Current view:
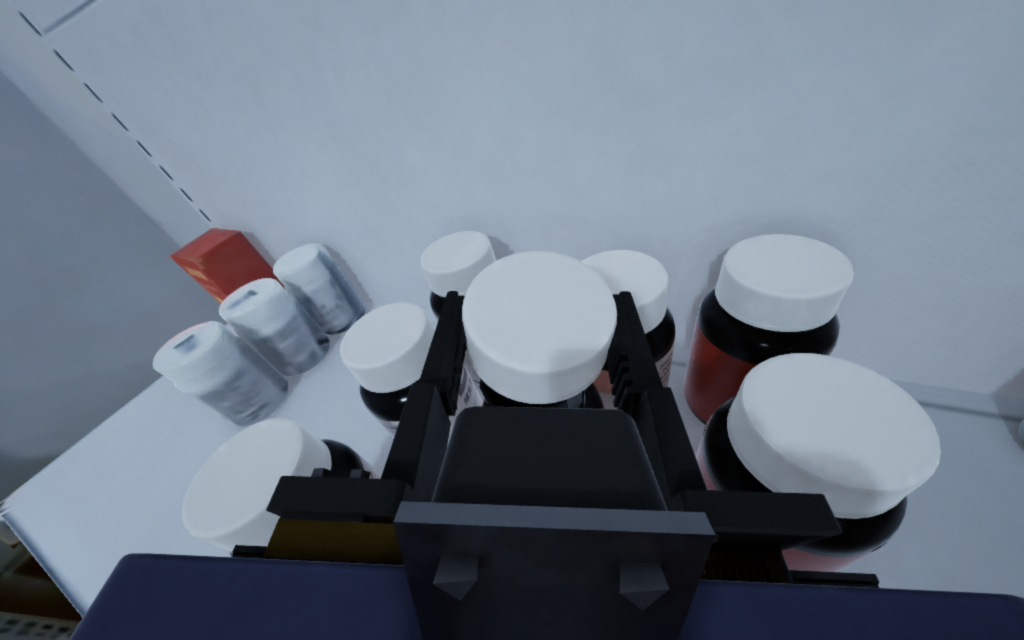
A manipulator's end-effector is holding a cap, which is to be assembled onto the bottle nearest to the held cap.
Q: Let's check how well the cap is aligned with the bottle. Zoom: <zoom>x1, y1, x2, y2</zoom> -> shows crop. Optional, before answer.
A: <zoom>430, 210, 710, 490</zoom>
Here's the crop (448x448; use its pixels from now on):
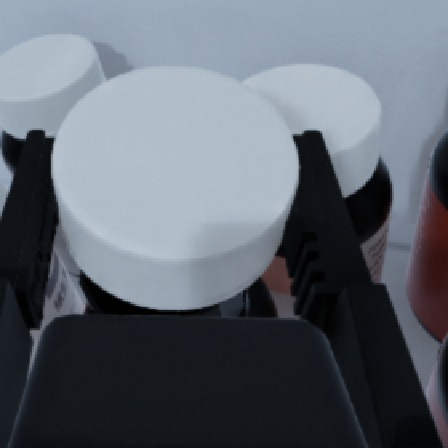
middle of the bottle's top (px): (157, 259)
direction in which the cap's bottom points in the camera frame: [0.02, 0.58, 0.81]
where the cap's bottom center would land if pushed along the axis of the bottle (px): (188, 276)

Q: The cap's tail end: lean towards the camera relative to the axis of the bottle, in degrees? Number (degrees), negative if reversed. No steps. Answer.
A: 12

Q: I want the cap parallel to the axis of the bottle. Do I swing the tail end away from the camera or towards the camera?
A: away
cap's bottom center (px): (170, 204)
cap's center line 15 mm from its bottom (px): (173, 162)

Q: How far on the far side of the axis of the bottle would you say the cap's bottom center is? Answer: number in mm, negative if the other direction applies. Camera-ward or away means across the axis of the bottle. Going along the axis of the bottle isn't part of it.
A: -7.5

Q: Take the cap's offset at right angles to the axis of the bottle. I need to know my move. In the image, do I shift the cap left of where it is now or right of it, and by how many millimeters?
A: Left of it, 6.5 mm

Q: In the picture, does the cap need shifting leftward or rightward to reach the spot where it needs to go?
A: It needs shifting leftward.

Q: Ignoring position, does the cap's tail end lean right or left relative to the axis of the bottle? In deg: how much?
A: right, 9°
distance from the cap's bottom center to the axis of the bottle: 10.0 mm
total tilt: 15°
